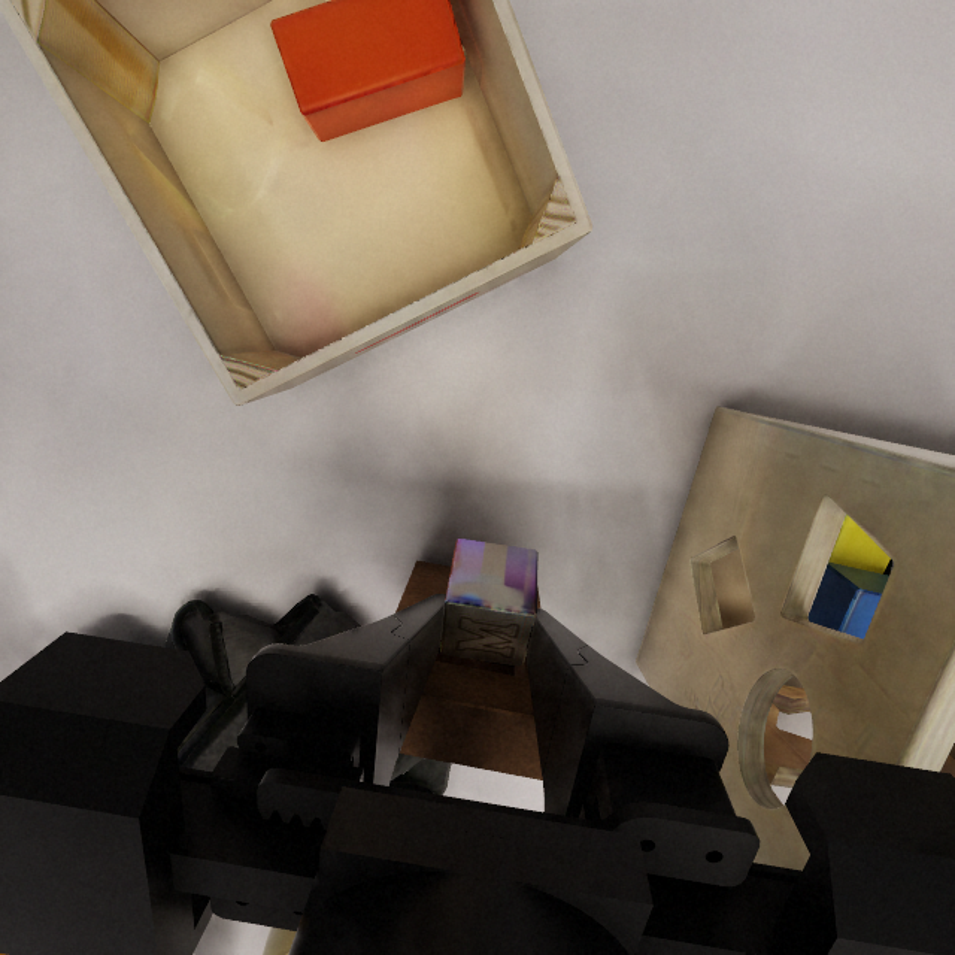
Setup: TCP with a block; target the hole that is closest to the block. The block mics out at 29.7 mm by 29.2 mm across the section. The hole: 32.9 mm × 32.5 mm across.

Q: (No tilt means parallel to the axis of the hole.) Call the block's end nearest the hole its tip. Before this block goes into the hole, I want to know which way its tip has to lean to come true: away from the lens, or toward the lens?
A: Toward the lens

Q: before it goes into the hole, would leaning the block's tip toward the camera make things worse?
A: no
